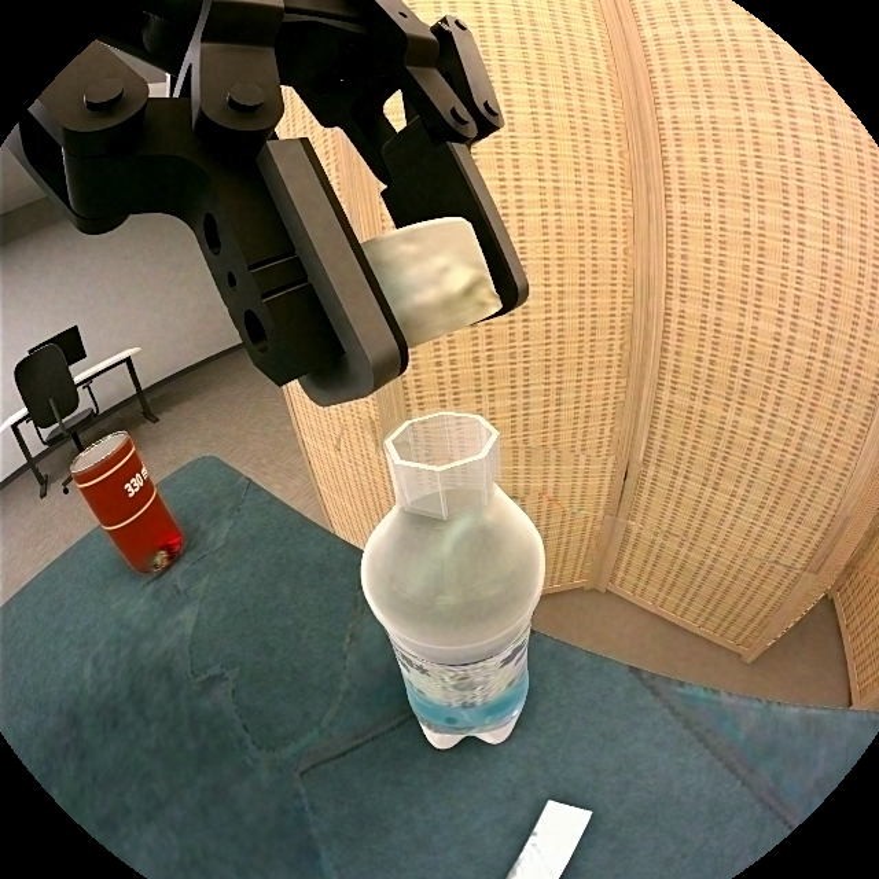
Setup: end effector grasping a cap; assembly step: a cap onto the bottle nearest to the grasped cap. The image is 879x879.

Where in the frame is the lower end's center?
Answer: [419, 331]

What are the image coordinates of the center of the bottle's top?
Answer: [441, 437]

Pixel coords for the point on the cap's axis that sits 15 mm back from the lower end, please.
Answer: [391, 256]

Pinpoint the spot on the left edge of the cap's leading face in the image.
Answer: [341, 362]

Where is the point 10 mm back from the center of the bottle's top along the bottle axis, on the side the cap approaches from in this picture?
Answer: [436, 396]

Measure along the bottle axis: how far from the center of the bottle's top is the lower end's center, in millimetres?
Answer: 25.7 mm

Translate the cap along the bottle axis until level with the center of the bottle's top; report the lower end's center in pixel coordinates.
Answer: [436, 449]

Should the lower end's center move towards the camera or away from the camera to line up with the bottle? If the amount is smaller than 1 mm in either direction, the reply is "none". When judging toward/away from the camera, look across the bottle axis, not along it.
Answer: Away

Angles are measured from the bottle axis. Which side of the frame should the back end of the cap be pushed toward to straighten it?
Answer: Right

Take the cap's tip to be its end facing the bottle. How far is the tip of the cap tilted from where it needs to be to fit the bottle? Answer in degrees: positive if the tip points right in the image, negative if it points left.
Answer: +12°

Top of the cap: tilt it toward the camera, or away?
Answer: Toward

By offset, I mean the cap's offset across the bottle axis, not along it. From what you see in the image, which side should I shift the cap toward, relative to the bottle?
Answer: The right
